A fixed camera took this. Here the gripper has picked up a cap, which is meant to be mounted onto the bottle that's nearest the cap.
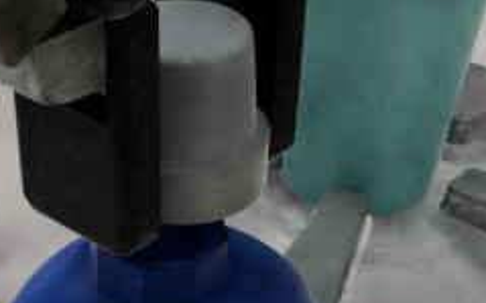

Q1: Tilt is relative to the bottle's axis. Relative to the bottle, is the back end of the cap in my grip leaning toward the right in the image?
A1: No

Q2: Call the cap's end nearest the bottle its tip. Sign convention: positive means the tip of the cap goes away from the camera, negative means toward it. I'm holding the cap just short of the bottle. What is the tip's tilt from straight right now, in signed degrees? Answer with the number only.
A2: -6

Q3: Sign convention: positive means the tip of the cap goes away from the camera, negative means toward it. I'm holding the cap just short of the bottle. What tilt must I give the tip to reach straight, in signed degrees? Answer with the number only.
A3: 6

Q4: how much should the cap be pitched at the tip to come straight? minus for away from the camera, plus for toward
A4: -6°

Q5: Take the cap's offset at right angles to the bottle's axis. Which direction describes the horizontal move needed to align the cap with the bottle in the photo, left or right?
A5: Left

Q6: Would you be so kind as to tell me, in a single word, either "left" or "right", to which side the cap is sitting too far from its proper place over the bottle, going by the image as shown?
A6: right

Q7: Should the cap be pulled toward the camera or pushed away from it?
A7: pulled

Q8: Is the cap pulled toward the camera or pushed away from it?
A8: pushed

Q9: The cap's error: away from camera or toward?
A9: Away from the camera.
